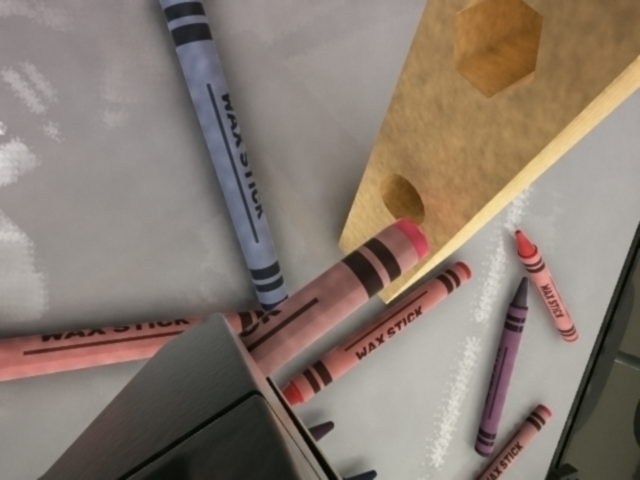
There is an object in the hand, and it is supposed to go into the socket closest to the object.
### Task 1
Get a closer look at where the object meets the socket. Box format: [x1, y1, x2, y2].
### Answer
[240, 140, 560, 460]
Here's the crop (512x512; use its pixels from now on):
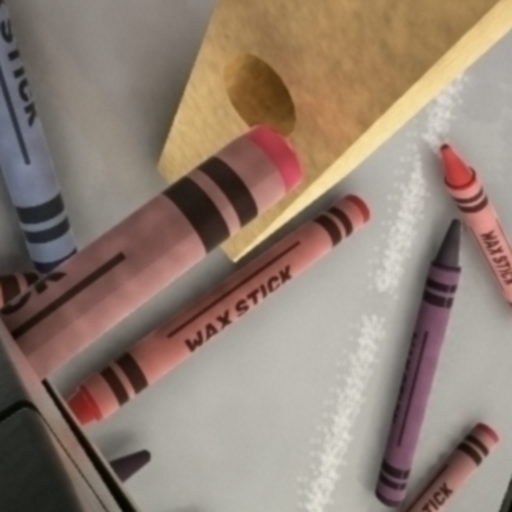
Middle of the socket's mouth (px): (257, 97)
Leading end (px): (279, 152)
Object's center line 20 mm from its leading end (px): (135, 258)
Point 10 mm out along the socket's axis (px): (198, 136)
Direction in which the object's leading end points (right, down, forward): [0.81, -0.56, 0.18]
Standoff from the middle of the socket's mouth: 6.2 mm
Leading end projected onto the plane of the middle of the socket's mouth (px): (317, 124)
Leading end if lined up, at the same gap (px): (221, 121)
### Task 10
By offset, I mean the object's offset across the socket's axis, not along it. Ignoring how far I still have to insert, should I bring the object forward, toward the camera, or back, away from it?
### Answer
I should bring it back.
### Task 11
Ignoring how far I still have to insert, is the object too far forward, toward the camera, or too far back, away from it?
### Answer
It's too far forward.
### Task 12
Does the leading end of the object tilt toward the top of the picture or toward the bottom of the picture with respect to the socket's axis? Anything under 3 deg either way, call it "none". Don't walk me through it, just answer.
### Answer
none
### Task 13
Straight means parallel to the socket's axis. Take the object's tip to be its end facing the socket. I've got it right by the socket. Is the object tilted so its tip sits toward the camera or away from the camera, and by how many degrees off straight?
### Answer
Tip toward the camera, 9°
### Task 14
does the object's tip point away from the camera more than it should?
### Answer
no
